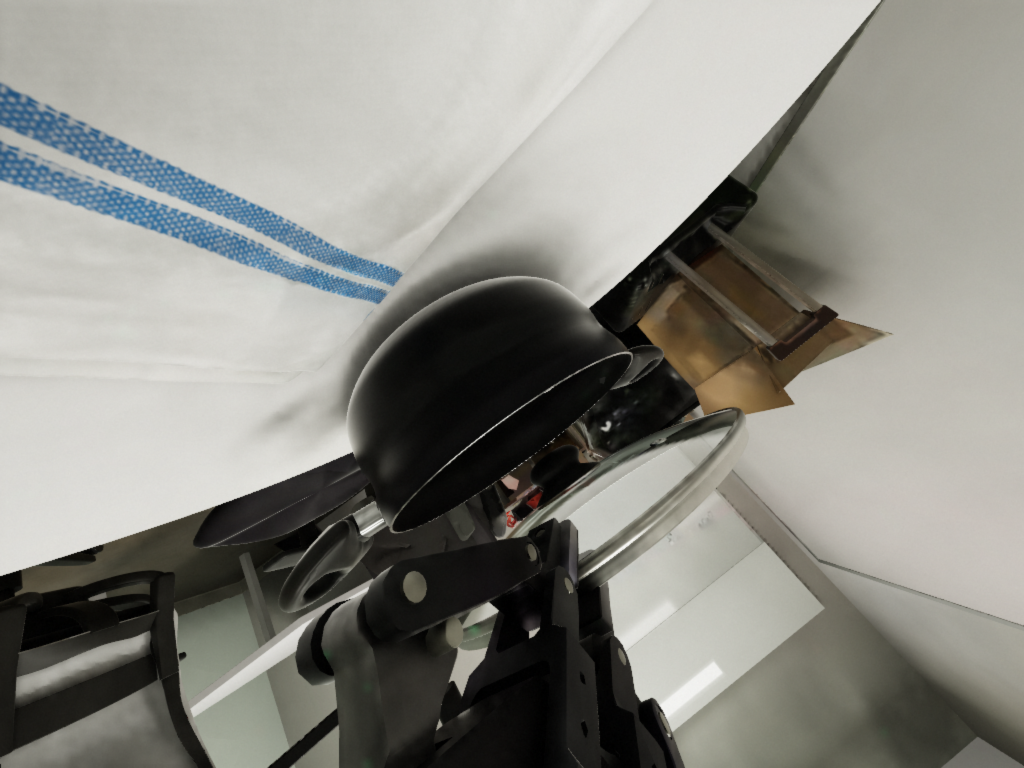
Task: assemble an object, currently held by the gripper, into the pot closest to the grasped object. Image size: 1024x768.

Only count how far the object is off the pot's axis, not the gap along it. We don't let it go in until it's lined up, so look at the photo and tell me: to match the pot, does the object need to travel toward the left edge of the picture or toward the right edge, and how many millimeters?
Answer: Toward the left edge, 12.9 mm
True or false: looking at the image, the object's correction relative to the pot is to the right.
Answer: False
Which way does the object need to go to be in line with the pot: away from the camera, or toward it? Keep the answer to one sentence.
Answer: It needs to go away from the camera.
